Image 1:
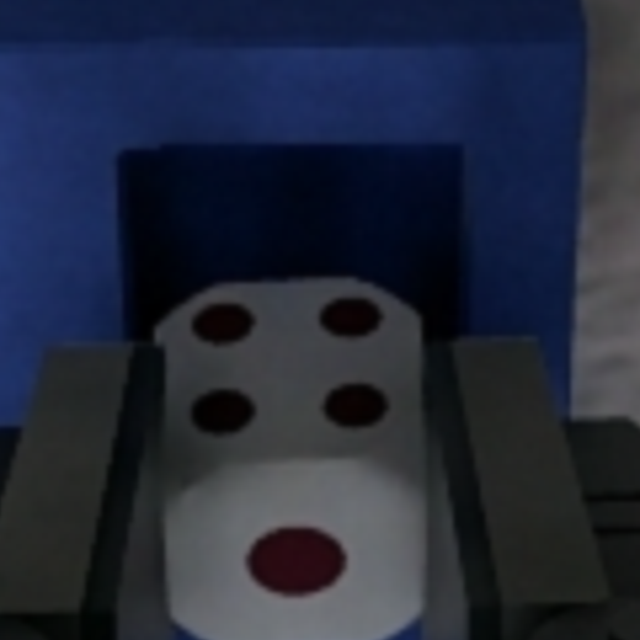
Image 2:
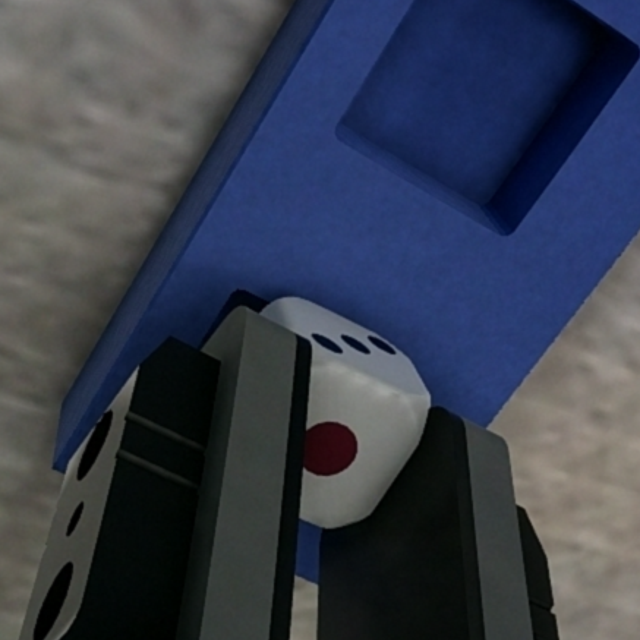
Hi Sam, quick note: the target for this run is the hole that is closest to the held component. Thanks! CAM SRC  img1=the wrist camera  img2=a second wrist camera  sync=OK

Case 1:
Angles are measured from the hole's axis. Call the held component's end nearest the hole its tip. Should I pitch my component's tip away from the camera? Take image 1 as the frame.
Yes.
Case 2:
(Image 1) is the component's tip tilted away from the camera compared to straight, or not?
no
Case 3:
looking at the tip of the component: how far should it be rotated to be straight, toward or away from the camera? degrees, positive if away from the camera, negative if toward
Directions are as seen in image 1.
+3°
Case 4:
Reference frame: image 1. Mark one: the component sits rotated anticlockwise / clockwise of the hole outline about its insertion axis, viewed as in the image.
anticlockwise
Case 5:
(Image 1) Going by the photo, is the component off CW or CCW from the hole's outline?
It's off 2° CCW.
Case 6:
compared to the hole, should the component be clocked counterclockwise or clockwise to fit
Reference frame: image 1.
clockwise
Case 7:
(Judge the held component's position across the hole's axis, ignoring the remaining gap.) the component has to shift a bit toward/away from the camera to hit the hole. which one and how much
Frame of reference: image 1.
toward, 5.6 mm
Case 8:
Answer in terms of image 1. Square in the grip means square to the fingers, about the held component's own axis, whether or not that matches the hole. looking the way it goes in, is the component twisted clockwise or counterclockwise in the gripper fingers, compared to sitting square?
counterclockwise
